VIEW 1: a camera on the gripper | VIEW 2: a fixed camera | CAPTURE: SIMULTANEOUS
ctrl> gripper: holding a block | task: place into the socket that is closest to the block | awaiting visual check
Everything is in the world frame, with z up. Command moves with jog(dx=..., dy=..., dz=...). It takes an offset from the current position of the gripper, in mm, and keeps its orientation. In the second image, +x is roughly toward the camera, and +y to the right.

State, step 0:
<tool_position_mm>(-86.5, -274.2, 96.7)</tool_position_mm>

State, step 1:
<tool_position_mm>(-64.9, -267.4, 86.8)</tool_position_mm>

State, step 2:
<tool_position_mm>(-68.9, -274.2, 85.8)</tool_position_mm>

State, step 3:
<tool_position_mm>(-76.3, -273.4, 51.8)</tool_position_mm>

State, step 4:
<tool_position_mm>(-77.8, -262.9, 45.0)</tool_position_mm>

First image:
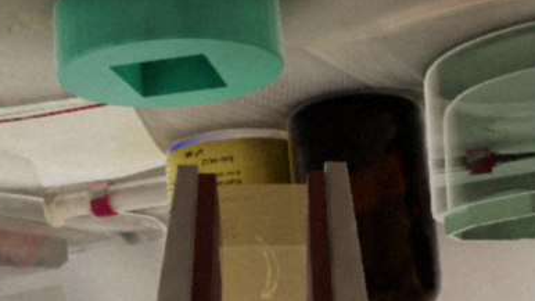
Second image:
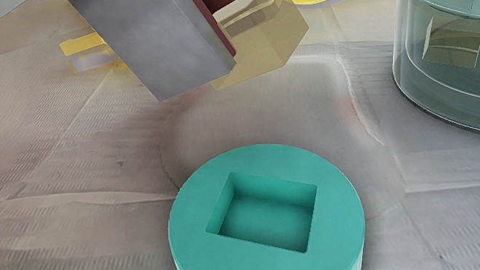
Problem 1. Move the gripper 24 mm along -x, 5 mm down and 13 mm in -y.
jog(dx=-24.0, dy=-13.0, dz=-5.0)
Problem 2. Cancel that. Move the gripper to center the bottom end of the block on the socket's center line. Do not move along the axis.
jog(dx=16.5, dy=-1.5, dz=0.0)
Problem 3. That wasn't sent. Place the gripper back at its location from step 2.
jog(dx=8.9, dy=-11.3, dz=40.8)
